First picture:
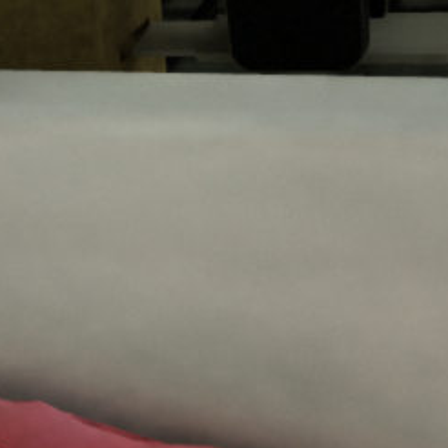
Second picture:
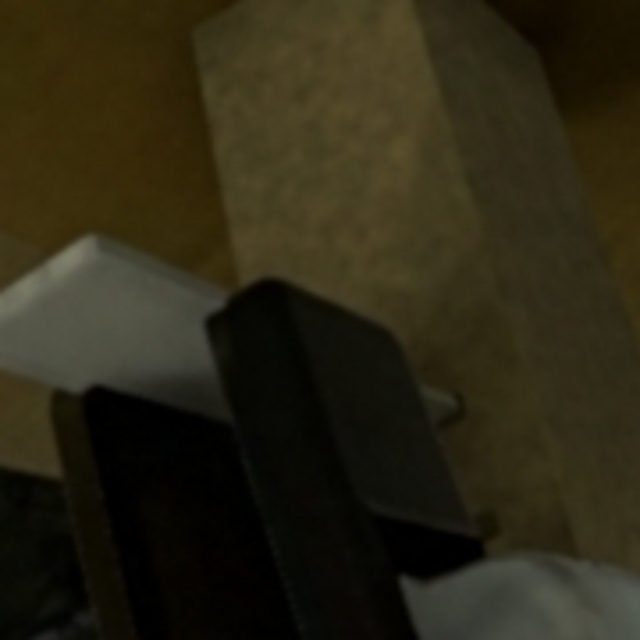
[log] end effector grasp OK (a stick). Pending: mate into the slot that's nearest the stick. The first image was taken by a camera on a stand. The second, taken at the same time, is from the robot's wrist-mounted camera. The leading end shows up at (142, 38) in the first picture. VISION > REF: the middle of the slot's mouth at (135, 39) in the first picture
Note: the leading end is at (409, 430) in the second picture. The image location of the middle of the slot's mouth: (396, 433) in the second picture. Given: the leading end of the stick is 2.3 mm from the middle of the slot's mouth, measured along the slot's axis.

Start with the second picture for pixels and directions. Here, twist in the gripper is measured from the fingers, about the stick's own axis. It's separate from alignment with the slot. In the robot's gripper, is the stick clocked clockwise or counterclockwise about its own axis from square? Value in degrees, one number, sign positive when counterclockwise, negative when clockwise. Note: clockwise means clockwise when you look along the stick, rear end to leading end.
1.2
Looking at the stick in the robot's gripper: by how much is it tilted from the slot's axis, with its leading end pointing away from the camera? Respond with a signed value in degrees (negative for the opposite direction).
-0.1
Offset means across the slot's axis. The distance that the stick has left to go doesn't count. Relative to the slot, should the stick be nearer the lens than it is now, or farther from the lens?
Farther
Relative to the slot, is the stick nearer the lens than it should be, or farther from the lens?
Nearer
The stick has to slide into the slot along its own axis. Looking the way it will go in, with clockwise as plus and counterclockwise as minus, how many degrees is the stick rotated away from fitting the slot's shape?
-6.6°
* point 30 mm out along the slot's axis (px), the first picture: (298, 39)
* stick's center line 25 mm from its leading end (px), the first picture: (278, 38)
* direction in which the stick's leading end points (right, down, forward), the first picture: [-0.89, -0.08, 0.45]
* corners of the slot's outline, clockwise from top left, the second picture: (327, 445), (460, 390), (468, 419), (334, 474)
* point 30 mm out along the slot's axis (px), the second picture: (223, 375)
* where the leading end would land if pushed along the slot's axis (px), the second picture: (421, 433)
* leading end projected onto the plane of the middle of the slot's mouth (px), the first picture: (129, 38)
